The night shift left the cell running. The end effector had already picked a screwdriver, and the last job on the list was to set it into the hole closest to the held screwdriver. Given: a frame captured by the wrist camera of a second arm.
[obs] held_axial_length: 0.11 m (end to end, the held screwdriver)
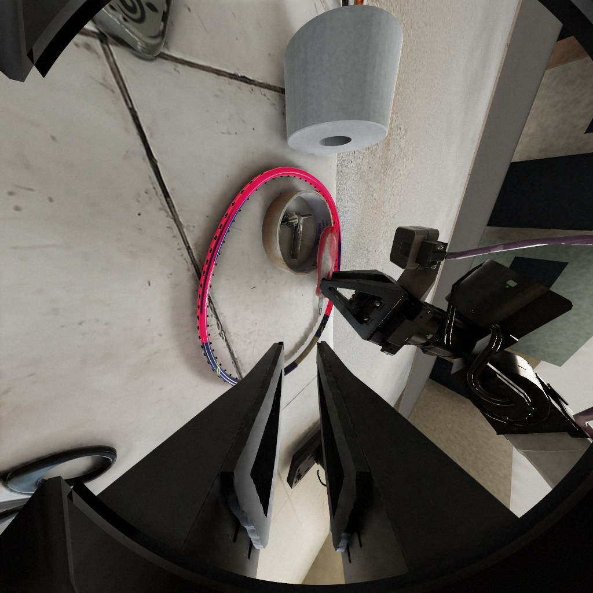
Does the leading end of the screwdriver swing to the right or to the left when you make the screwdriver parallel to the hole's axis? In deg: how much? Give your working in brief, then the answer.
Leading end at (330, 225)
50 mm back along its center line: (325, 272)
If it were straight, that would be at (327, 272)
The difference has a component of 2.6 px to the left
At about 0.88 px/mm, that's 2.6 / 0.88 = 3.0 mm
Its rear end leans asin(3.0 / 50) = 3° that way, so its leading end points to the right
So: 3 deg left
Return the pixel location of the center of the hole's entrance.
(334, 141)
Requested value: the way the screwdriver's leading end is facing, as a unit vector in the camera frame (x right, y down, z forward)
[0.03, -0.89, -0.46]
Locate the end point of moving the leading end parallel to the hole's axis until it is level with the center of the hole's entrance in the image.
(335, 144)
